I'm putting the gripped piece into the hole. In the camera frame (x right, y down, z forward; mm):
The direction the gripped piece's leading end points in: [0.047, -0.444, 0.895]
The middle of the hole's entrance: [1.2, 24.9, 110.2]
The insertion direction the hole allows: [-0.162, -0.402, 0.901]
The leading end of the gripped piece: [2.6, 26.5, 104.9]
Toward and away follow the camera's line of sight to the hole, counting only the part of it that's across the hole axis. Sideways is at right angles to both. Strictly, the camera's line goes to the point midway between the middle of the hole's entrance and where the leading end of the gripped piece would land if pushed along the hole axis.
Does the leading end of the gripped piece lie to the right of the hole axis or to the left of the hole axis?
Right
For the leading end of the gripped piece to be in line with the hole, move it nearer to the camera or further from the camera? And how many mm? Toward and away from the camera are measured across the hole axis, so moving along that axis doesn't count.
Further, 1 mm
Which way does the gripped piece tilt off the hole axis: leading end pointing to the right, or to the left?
Right
